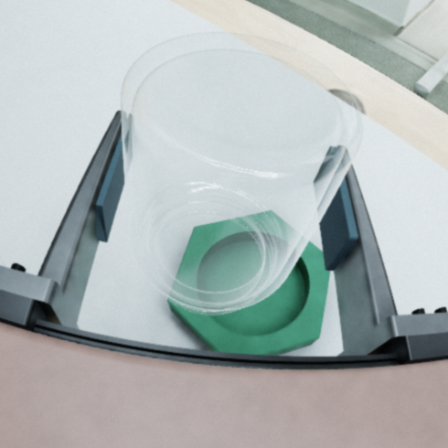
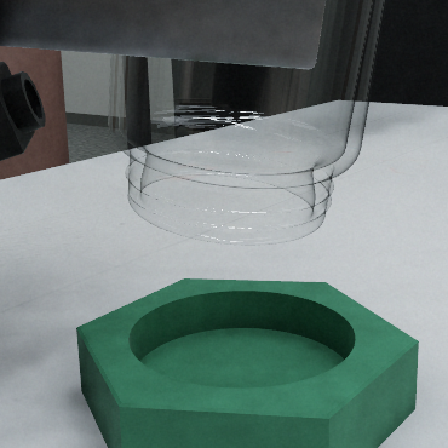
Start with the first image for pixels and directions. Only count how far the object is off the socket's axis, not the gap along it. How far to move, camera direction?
3.0 mm away from the camera.

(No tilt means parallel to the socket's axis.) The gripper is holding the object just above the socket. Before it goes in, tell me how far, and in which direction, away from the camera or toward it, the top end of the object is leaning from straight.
7 degrees, away from the camera

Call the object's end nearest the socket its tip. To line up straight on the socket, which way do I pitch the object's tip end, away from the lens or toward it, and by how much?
Away from the lens, 7°

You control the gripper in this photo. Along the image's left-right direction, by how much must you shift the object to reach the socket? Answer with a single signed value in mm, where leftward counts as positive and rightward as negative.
-24.8 mm

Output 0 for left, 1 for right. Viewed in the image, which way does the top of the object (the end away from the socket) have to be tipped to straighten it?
0

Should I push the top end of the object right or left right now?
Left

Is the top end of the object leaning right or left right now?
Right
